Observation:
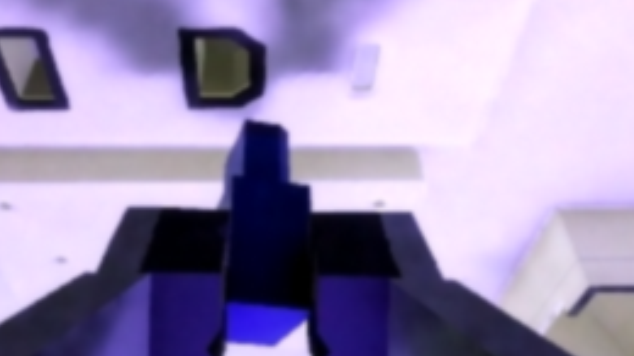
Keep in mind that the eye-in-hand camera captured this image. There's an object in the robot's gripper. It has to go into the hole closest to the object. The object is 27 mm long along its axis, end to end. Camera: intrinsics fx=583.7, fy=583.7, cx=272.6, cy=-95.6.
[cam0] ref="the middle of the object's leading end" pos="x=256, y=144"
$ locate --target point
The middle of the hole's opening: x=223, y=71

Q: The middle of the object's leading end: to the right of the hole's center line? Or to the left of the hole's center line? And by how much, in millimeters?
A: 6.7 mm right
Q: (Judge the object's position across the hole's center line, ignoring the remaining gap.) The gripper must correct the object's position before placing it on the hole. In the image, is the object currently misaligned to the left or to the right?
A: To the right
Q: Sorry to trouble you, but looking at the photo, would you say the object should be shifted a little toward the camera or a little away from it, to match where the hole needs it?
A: toward
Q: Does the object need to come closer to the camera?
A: Yes.
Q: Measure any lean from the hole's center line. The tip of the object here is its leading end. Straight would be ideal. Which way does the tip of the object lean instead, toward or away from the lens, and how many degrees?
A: Toward the lens, 6°
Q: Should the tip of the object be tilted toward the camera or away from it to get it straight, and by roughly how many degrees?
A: Away from the camera, 6°
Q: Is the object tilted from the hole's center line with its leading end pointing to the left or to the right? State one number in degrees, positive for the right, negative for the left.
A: 1
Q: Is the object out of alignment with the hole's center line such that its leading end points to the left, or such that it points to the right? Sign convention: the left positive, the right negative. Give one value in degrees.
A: -1
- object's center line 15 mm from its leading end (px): x=254, y=236
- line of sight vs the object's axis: 64°
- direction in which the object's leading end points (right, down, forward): [0.01, -0.67, 0.74]
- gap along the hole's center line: 12.4 mm
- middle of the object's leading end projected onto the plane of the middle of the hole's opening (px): x=257, y=86
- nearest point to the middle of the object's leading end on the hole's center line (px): x=219, y=130
